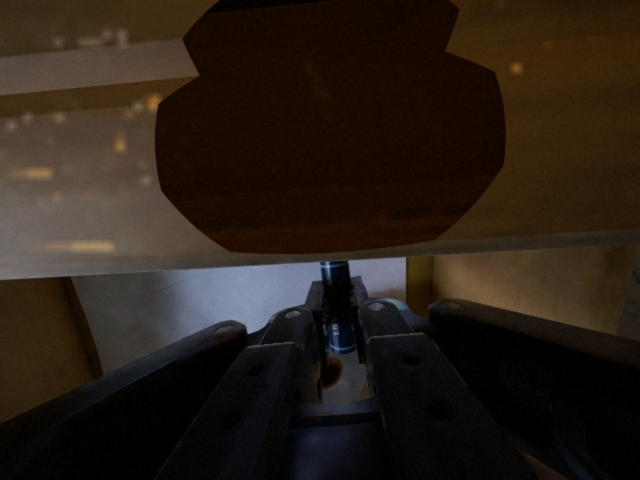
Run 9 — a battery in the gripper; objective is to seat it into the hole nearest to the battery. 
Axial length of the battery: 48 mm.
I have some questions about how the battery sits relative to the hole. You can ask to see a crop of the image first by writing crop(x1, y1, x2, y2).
crop(250, 240, 450, 440)
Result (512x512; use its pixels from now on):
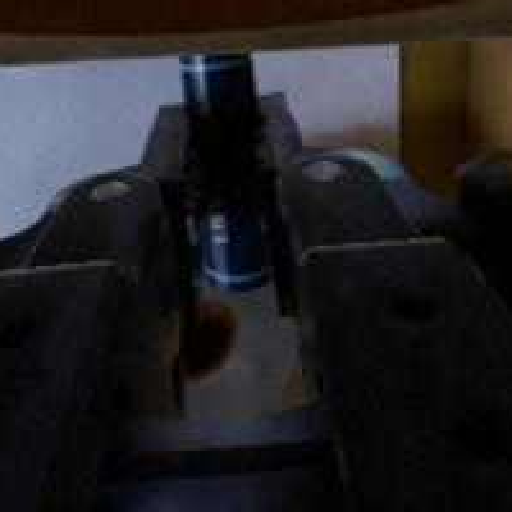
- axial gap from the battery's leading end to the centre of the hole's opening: 9 mm

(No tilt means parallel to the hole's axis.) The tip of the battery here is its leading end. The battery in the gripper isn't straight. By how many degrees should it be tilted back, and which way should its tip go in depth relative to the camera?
4°, tip away from the camera
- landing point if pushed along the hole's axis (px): (256, 313)

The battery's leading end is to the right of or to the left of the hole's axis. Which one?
right

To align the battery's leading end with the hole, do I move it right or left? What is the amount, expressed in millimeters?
left, 14 mm

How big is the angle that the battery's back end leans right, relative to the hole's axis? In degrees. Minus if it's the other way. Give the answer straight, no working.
14

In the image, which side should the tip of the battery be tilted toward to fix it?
Right
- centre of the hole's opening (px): (192, 338)
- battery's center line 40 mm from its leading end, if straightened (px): (170, 102)
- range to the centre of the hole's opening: 13.4 cm
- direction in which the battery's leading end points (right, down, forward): [0.13, 0.99, 0.08]
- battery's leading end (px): (241, 276)
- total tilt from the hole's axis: 15 degrees
